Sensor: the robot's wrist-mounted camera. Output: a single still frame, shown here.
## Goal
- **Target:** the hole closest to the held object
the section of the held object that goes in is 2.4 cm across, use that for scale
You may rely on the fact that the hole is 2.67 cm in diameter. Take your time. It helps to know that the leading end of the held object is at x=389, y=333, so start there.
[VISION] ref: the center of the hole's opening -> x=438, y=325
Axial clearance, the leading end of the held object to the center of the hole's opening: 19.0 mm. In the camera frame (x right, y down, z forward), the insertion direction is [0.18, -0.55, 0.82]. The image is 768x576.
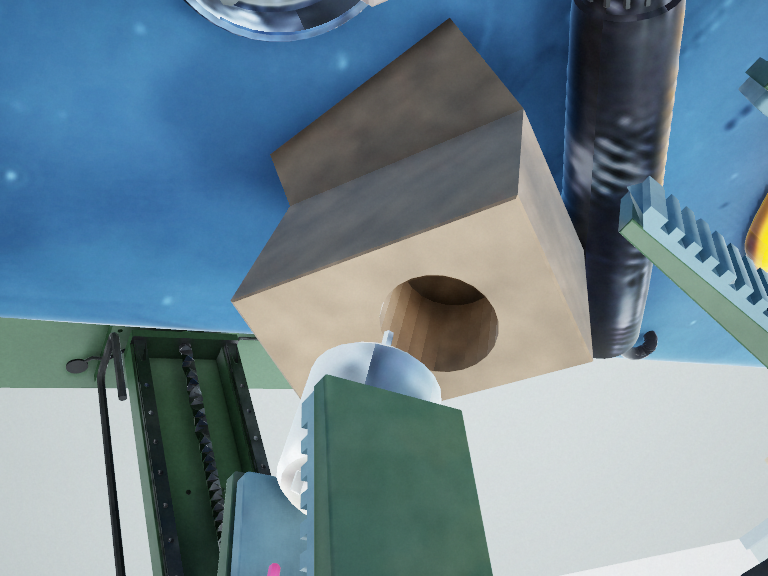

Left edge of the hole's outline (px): x=380, y=311
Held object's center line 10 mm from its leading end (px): x=379, y=372
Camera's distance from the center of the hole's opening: 16.1 cm
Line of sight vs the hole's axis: 37 degrees
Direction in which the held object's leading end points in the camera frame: [0.18, -0.66, 0.73]
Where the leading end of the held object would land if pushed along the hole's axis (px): x=404, y=280
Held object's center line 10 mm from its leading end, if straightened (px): x=379, y=366
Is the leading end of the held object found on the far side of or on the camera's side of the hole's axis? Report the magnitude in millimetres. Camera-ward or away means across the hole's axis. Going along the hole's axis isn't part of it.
Camera's side, 9.5 mm
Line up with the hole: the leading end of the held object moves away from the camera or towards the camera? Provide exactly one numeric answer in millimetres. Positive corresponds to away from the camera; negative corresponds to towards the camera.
9.5
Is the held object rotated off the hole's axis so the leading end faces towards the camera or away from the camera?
Towards
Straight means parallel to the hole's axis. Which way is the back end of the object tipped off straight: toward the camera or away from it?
The back end is tipped away from the camera.
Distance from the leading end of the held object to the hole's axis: 13.4 mm
